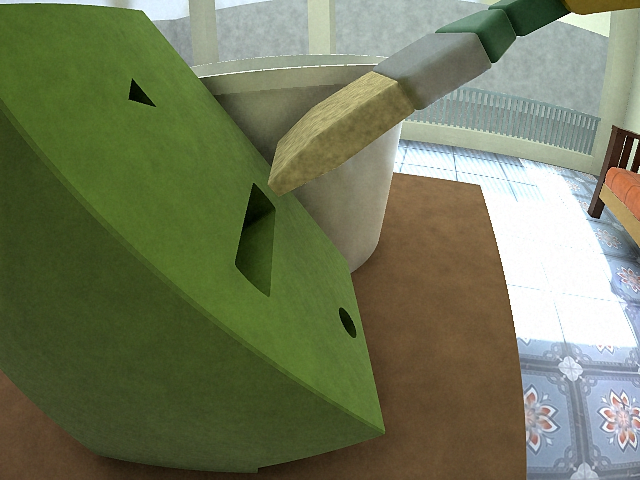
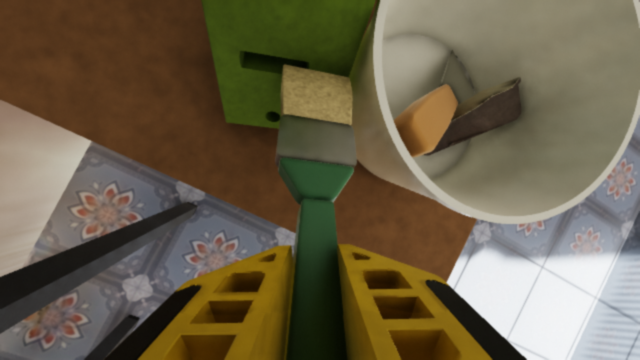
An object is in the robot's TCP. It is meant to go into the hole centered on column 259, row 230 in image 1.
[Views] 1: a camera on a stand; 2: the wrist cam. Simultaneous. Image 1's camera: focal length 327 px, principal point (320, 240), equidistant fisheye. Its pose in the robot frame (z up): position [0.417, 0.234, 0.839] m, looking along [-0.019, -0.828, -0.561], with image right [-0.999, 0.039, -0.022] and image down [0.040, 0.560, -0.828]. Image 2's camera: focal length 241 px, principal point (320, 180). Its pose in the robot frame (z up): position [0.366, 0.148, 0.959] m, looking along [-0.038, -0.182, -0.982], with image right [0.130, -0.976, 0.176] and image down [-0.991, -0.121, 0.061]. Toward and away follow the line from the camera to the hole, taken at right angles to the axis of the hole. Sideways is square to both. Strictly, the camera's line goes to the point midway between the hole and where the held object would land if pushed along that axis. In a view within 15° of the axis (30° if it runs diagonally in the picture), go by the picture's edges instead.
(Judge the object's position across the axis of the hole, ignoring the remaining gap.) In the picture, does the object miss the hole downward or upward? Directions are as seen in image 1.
It misses upward in the picture.
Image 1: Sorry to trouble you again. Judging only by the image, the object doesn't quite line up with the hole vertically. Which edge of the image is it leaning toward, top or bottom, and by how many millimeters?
Top, 14 mm
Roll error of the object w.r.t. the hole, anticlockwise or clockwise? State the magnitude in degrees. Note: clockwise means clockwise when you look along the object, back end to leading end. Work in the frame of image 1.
2° clockwise
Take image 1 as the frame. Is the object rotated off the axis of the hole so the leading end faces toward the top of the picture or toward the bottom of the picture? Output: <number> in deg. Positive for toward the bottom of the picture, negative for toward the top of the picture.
2
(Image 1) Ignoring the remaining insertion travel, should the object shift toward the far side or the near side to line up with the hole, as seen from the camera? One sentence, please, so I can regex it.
It should shift toward the near side.
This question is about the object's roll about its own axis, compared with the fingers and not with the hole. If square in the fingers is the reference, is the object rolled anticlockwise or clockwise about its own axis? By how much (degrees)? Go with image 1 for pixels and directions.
12° clockwise
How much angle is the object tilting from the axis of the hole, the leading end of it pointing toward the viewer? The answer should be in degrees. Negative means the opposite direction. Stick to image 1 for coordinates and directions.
-2
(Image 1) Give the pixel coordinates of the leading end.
(277, 164)
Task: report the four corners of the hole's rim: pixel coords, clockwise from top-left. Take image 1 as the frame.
(253, 181), (275, 207), (269, 300), (233, 267)
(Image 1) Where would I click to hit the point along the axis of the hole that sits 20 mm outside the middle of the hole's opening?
(318, 192)
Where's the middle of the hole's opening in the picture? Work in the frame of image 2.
(274, 64)
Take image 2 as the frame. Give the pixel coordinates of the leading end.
(316, 74)
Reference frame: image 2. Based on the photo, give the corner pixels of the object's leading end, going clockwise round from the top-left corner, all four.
(283, 63), (350, 77), (347, 84), (282, 71)
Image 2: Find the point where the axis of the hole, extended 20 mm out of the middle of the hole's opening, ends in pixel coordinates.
(272, 85)
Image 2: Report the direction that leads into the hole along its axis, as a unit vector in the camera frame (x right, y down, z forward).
[-0.01, -0.87, 0.49]
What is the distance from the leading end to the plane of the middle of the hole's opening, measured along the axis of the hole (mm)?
9
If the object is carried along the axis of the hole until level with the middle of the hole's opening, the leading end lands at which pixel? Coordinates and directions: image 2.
(316, 65)
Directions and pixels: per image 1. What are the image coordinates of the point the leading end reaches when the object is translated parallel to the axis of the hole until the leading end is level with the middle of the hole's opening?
(257, 178)
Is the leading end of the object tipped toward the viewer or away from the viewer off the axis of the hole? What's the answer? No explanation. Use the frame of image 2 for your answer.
Away
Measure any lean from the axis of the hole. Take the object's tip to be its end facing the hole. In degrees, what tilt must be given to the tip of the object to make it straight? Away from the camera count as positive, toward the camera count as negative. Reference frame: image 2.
-2°
